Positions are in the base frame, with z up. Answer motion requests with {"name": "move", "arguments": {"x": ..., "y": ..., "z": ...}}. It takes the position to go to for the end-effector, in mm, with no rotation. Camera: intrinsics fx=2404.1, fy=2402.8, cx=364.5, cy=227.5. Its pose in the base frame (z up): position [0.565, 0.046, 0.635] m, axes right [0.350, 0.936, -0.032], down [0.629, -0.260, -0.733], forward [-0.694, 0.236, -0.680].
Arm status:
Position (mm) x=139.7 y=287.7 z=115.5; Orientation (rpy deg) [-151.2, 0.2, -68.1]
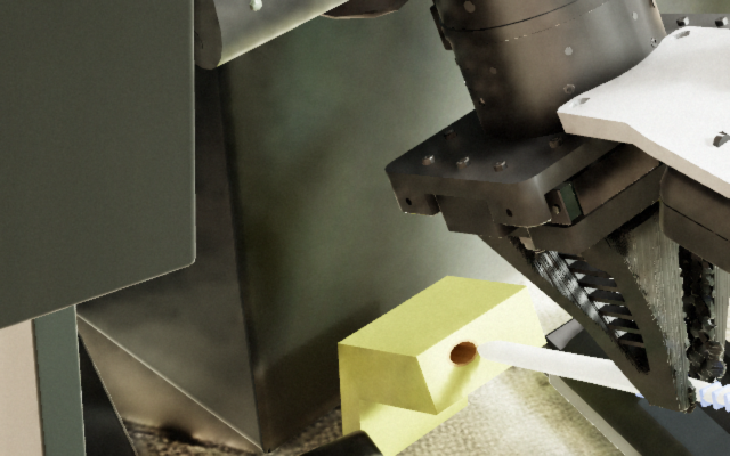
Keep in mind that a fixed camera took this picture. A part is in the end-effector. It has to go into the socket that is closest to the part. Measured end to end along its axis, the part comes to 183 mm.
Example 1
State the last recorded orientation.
[-151.2, 0.2, -68.1]

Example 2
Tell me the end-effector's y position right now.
287.7 mm

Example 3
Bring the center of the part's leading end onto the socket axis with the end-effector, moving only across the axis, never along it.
{"name": "move", "arguments": {"x": 141.3, "y": 282.1, "z": 116.5}}
